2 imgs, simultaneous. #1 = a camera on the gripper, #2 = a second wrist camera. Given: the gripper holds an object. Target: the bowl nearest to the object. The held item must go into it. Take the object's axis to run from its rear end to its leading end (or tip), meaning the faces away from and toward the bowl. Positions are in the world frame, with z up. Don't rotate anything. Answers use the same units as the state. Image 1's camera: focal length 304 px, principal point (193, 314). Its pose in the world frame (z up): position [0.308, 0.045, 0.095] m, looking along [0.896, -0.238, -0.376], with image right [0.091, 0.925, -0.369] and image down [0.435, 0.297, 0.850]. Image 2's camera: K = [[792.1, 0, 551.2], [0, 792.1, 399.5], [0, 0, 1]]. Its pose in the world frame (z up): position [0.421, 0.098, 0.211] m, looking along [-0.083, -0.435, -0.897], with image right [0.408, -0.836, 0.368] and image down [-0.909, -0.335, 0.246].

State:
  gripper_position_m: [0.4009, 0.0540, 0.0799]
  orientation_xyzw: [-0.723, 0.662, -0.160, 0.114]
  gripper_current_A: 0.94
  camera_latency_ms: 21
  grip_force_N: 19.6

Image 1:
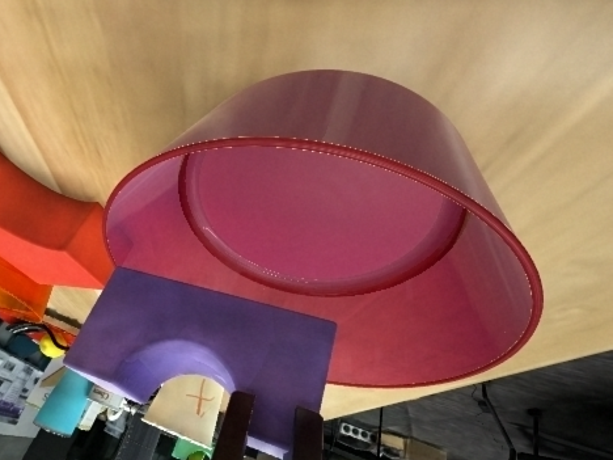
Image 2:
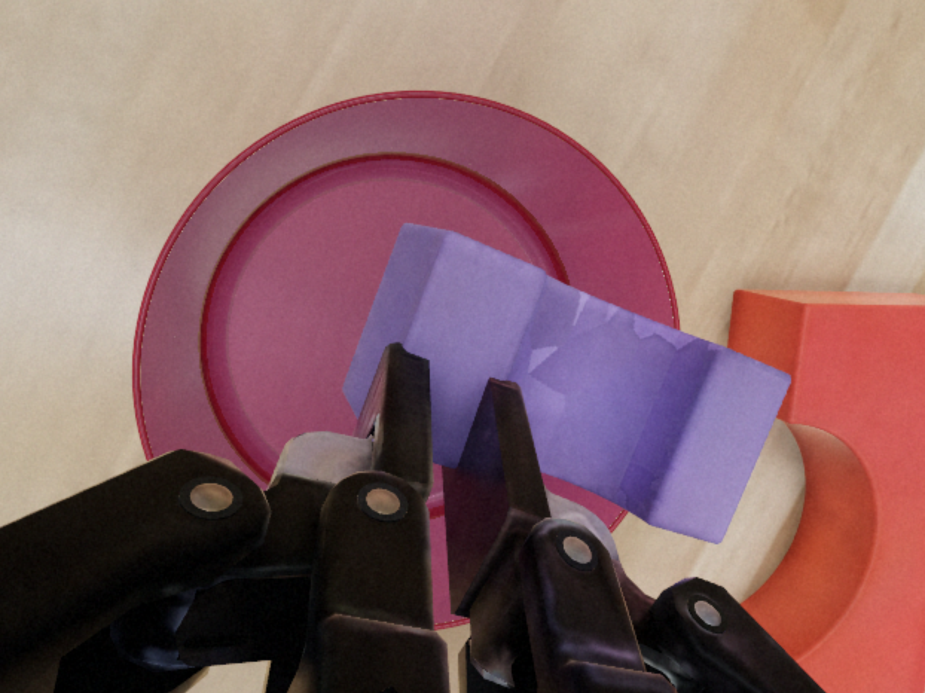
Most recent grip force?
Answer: 19.6 N
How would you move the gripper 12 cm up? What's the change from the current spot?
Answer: [0.0000, 0.0000, 0.1200]
